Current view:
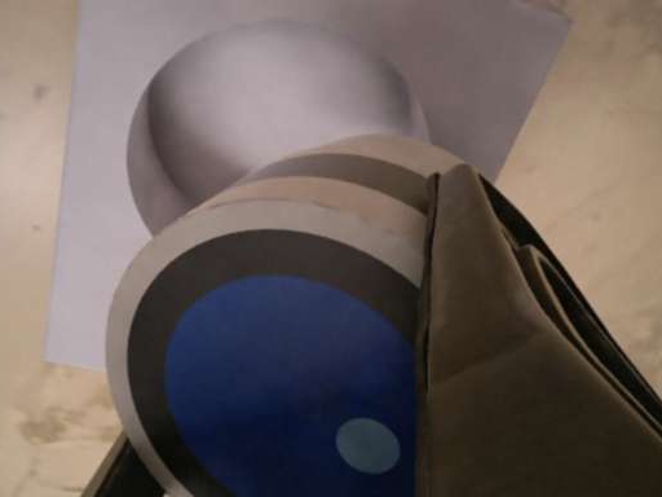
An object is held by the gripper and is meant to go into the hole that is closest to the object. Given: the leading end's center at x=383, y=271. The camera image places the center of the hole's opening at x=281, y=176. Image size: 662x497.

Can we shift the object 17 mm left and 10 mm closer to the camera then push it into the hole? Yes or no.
No. Tilt the object's tail end 19.7 deg right and 12.6 deg farther from the camera, pivoting on its leading end. Then make that move, and slide it straight in.
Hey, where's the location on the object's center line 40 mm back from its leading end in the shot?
x=310, y=385
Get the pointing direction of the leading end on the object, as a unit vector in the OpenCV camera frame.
[0.31, -0.42, 0.85]
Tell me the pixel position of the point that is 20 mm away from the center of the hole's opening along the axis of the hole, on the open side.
x=281, y=226
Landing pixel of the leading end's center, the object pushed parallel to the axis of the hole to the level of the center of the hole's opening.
x=369, y=211
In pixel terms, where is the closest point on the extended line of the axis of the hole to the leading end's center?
x=281, y=234
